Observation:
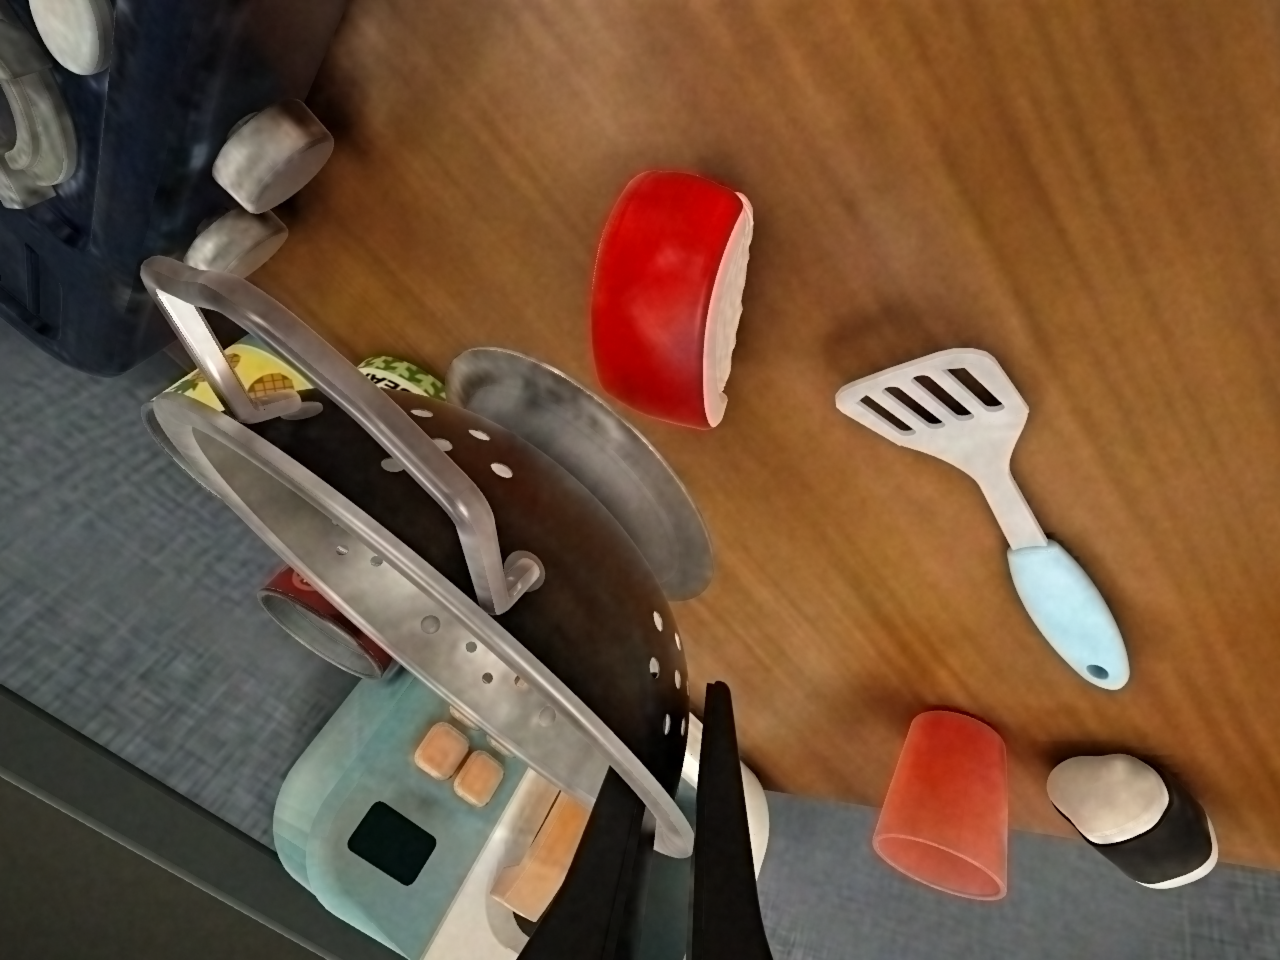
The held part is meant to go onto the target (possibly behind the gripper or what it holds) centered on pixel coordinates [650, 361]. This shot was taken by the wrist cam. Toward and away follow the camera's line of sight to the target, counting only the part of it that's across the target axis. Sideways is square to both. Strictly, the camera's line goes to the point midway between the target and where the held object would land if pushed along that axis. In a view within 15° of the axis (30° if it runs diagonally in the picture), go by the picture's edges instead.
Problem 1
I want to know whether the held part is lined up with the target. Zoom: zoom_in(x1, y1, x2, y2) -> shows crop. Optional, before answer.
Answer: zoom_in(400, 120, 1020, 740)
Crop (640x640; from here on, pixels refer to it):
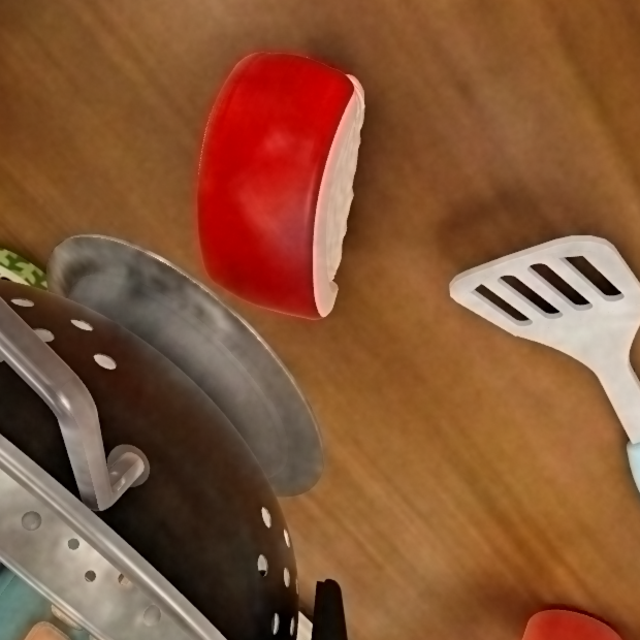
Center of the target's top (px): [258, 248]
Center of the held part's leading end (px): [179, 376]
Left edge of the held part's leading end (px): [49, 263]
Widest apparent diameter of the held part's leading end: 351 px
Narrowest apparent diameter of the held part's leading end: 145 px
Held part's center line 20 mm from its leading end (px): [103, 460]
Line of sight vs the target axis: 44 degrees
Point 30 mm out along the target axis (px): [187, 345]
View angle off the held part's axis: 66 degrees
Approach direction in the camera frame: [0.42, -0.68, 0.60]
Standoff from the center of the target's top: 34.1 mm
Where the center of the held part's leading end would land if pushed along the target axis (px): [259, 263]
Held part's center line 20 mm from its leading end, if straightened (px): [118, 462]

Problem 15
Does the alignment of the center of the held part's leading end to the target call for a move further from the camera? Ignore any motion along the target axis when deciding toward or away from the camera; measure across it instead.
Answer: No

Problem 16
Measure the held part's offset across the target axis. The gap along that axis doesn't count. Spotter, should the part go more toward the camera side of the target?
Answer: Yes

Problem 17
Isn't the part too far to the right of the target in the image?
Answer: Yes

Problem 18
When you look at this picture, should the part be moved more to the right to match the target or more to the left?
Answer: left

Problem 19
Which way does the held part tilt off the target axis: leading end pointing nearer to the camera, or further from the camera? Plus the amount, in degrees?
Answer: 9 degrees nearer

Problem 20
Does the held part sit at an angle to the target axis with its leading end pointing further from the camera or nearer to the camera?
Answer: Nearer

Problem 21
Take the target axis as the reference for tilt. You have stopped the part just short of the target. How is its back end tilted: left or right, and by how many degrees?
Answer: Left, 6°

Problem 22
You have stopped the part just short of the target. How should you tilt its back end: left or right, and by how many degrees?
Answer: Right, 6°
